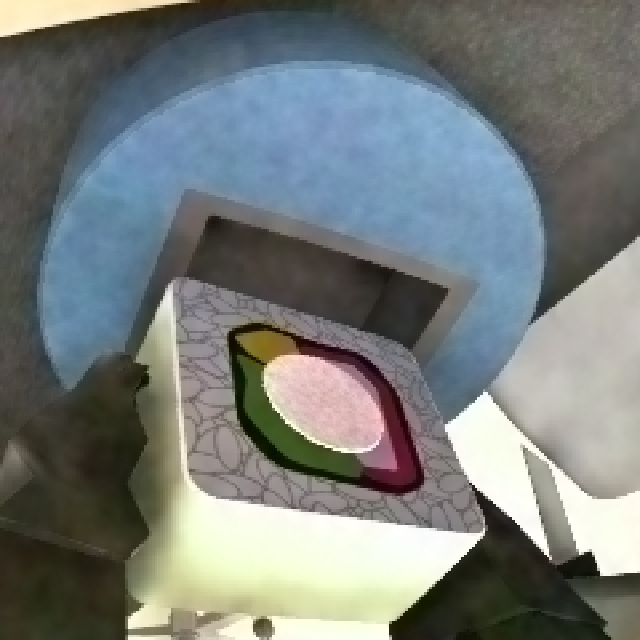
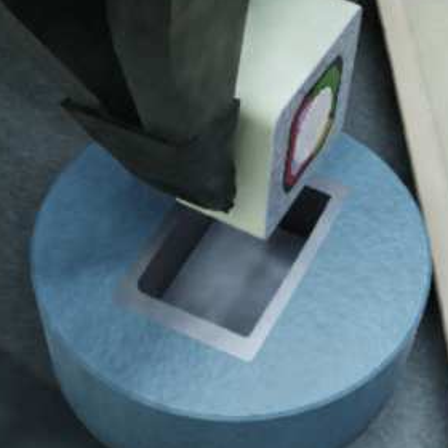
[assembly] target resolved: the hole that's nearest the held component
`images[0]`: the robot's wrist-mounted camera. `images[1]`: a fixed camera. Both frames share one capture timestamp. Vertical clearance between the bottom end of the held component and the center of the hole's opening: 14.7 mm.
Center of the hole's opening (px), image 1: [304, 319]
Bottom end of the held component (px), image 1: [265, 365]
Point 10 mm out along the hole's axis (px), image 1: [316, 358]
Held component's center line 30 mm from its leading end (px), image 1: [302, 537]
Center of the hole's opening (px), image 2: [237, 239]
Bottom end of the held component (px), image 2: [260, 166]
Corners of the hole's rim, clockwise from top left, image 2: [225, 153], [333, 196], [250, 339], [130, 287]
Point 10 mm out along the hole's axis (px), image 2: [238, 210]
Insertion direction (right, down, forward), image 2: [-0.13, 0.60, 0.79]
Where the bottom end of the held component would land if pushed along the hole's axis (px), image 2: [256, 210]
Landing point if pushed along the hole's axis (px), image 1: [253, 304]
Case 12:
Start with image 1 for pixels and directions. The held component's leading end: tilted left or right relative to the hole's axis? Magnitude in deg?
0°
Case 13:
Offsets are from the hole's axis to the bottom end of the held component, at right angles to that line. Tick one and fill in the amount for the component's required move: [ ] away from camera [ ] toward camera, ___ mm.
Away from camera, 5.4 mm
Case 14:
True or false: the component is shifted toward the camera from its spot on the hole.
True
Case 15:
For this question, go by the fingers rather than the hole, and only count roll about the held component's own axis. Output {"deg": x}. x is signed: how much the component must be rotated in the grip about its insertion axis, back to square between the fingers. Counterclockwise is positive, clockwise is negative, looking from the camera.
{"deg": -5}
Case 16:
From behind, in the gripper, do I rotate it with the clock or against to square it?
with
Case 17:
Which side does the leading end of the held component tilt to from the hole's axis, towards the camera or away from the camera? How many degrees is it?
0°
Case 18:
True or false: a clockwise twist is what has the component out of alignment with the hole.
True
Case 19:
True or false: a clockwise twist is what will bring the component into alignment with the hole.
False
